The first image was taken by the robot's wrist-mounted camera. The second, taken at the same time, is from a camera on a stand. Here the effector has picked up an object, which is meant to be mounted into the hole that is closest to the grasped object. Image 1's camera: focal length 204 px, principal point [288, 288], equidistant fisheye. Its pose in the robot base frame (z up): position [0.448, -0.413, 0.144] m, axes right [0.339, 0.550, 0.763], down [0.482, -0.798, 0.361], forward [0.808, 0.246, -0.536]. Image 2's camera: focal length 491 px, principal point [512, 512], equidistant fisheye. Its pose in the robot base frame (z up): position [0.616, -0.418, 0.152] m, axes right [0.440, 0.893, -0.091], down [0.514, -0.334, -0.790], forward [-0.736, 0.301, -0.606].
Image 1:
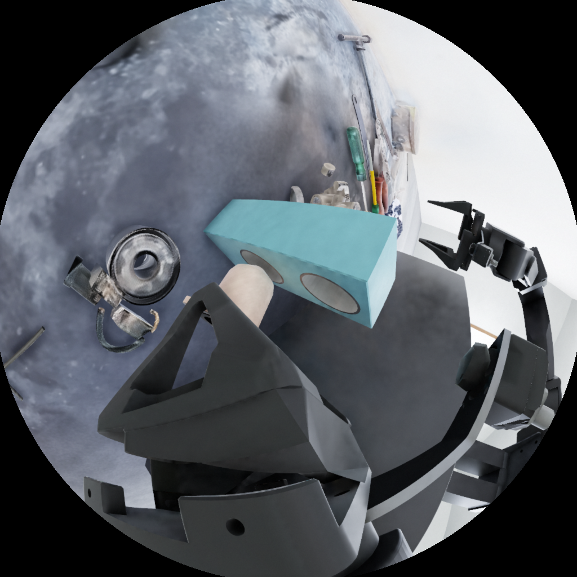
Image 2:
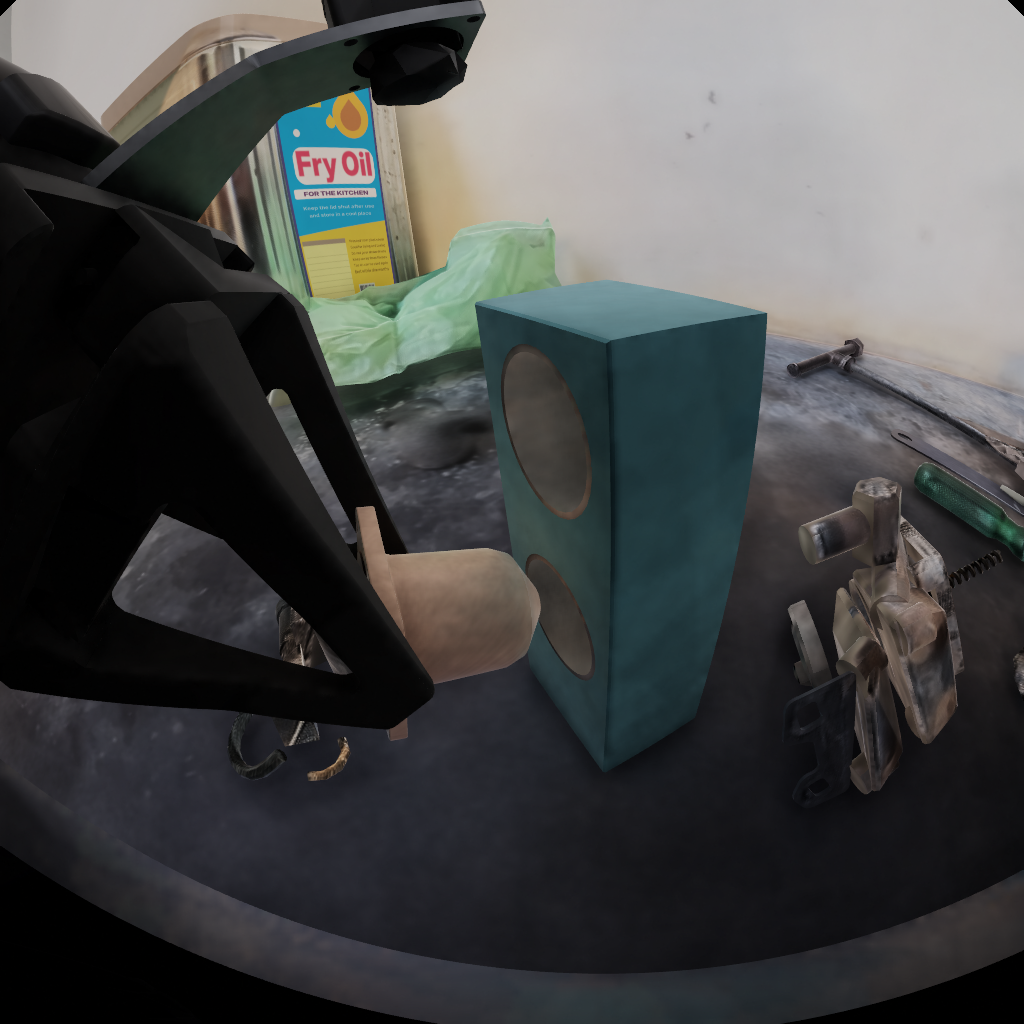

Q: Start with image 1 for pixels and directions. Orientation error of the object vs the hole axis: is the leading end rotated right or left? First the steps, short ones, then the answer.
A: Leading end at [258, 269]
20 mm back along its center line: [243, 296]
If it were straight, that would be at [239, 295]
The difference has a component of 3.6 px right
At about 1.66 px/mm, that's 3.6 / 1.66 = 2.2 mm
Its rear end leans asin(2.2 / 20) = 6° that way, so its leading end points left
=> left
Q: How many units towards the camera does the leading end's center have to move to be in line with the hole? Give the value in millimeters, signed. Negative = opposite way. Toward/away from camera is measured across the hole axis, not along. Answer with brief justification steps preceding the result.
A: Image 1: leading end at [258, 269], hole at [261, 267]
Image 2: leading end at [533, 601], hole at [557, 618]
Let g be the gap along the axis, d the offset away from image 1's camera, and s the offset to the right in image 1
s ≈ -0.6 mm
In image 1 it looks 2.4 mm out along the axis: 0.97 g + 0.25 d = 2.4
In image 2 it looks -6.6 mm across the axis (down is positive): 0.99 d + 0.13 s = -6.6
Solving: g = 4.2 mm, d = -6.6 mm
=> -6.6
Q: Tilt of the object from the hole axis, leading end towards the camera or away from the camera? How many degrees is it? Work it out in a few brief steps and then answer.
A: If it were straight, the object would be seen about 76° from end-on
It's seen about 63° from end-on
Its rear end leans 76 - 63 = 13° towards the camera, so its leading end points away from the camera
=> 13 degrees away
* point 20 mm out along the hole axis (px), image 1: [243, 291]
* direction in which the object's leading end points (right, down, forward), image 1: [0.38, -0.81, 0.44]
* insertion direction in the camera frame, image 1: [0.55, -0.80, 0.25]
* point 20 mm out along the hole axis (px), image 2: [487, 649]
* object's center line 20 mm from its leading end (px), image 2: [458, 613]
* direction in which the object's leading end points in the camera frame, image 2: [0.93, -0.09, 0.37]
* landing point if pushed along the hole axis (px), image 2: [547, 595]
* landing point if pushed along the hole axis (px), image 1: [262, 264]
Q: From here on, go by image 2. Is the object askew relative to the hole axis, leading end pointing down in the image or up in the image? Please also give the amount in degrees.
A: 13 degrees down
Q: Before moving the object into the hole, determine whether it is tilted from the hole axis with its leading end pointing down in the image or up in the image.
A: down
